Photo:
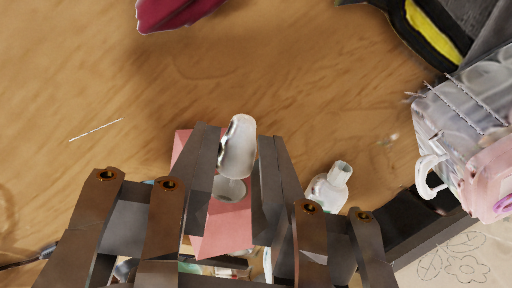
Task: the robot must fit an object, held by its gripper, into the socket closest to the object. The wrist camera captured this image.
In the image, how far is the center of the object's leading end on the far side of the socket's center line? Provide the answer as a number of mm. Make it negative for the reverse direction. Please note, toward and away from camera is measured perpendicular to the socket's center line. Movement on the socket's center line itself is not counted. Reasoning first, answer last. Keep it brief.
Leading end at [232, 169], socket at [227, 186]
Gap along the axis ≈ 16.5 mm
Pushed straight in, it lands at [226, 191]
Its miss has a component of 4.3 px towards the camera
Scale that way ≈ 1.31 px/mm
Offset = 4.3 / 1.31 = 3.3 mm
Answer: -3.3
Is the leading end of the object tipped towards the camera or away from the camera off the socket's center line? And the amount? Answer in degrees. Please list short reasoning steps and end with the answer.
Leading end at [232, 169]
30 mm back along its center line: [245, 118]
If it were straight, that would be at [246, 122]
The difference has a component of 3.8 px away from the camera
At about 1.17 px/mm, that's 3.8 / 1.17 = 3.2 mm
Its tail end leans asin(3.2 / 30) = 6° that way, so its leading end points towards the camera
Answer: 6° towards
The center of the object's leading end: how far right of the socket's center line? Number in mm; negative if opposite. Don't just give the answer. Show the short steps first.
Leading end at [232, 169], socket at [227, 186]
Gap along the axis ≈ 16.5 mm
Pushed straight in, it lands at [226, 191]
Its miss has a component of 0.2 px left
Scale that way ≈ 1.83 px/mm
Offset = 0.2 / 1.83 = 0.1 mm
Answer: -0.1
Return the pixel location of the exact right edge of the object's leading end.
[250, 174]
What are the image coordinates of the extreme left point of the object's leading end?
[214, 164]
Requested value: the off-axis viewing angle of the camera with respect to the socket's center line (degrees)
45
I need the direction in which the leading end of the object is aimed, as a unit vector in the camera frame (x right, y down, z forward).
[-0.24, 0.83, 0.50]
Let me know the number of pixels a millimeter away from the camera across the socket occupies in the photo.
1.3
